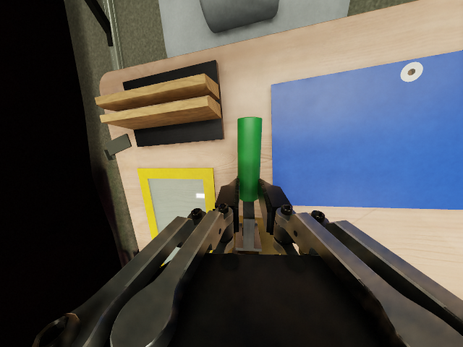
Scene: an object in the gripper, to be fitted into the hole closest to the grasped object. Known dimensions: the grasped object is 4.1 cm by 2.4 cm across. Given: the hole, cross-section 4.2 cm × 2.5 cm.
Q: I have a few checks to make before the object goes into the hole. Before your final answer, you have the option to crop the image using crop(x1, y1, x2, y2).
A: crop(110, 60, 350, 300)
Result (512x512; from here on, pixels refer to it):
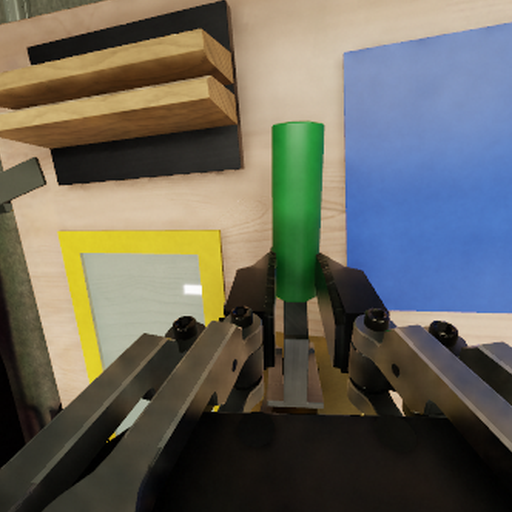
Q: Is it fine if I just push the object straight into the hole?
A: Not yet. Roll the object 9° clockwise, as seen from its back end. Then guide it straight in.
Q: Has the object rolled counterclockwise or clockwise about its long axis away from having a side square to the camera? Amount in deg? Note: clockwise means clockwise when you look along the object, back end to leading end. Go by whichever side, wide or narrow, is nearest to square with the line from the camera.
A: 3° counterclockwise
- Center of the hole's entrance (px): [292, 385]
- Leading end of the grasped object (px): [293, 374]
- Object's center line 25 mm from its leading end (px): [293, 329]
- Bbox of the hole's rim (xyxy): [258, 356, 319, 425]
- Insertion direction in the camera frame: [0.01, 0.97, 0.23]
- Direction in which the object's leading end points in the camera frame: [0.01, 0.97, 0.26]
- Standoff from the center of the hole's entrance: 6.5 mm
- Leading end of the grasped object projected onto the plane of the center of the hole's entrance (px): [292, 385]
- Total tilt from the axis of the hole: 1°
